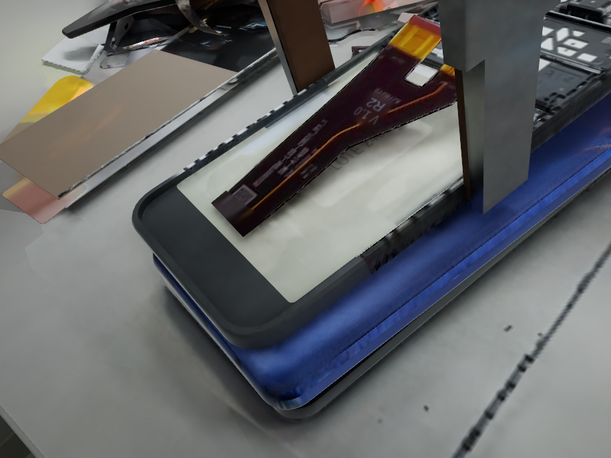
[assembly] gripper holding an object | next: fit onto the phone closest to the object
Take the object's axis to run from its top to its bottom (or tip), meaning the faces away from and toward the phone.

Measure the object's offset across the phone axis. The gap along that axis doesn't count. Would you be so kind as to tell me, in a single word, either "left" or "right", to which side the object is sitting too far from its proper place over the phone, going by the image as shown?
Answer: left

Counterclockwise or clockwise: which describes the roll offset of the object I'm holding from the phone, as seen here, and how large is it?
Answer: Clockwise, 2°.

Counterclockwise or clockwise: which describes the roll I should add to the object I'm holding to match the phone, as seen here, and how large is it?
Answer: Counterclockwise, 2°.

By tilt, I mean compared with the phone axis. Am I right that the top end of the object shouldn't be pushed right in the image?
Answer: No

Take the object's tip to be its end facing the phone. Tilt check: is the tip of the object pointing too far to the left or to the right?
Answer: right

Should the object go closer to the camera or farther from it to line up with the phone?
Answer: Closer

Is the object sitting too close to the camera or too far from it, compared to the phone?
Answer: Too far

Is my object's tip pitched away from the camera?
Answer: Yes.

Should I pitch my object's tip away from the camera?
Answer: No.

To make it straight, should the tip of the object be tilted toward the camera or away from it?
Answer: The tip should be tilted 3° toward the camera.
